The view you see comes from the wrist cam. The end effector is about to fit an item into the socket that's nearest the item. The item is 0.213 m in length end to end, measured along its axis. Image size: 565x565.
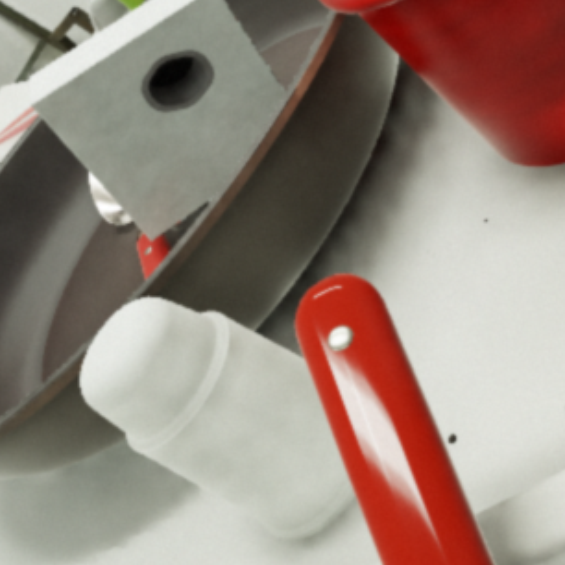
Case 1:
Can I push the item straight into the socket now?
No. Tilt the item's back end 21.9° up in the image, pivoting on its leading end. Move the item 2.6 mm down in the image. Then slide it straight in.

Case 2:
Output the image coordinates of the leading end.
[326, 283]

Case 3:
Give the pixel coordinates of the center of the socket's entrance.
[178, 81]

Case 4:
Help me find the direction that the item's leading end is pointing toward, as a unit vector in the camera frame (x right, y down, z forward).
[-0.38, -0.66, 0.64]

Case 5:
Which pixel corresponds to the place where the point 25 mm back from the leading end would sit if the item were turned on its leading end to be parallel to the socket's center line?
[372, 347]

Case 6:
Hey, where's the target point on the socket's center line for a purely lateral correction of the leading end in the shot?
[328, 294]
